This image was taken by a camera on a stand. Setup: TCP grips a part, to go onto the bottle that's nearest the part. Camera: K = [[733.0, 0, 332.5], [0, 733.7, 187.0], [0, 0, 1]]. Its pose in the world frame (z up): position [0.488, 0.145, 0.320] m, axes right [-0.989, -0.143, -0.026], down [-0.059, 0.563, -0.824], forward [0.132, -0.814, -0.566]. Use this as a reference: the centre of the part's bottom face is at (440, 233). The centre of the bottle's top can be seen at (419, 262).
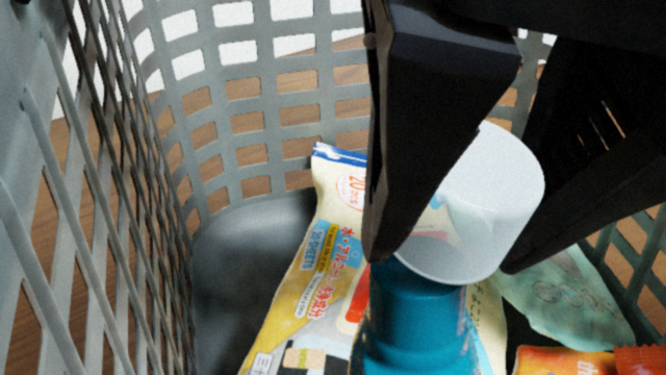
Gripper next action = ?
Swing the part's top 16° to the left and 9° away from the viewer, pivoting on its leading end. Shift the part 5 mm to the left. Then slide it straight on.
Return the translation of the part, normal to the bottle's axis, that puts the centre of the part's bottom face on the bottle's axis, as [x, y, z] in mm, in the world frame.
[5.1, 1.0, 0.0]
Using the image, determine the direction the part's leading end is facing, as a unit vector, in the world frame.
[0.28, -0.14, -0.95]
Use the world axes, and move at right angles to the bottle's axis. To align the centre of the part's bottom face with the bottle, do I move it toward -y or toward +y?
+y
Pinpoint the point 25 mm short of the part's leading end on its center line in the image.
(476, 165)
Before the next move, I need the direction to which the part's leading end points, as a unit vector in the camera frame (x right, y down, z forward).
[-0.23, 0.68, 0.69]
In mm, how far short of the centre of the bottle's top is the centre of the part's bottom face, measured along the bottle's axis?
9 mm
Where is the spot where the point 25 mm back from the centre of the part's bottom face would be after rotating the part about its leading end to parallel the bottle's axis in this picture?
(446, 150)
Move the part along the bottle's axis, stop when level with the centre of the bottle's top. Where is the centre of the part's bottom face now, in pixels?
(438, 261)
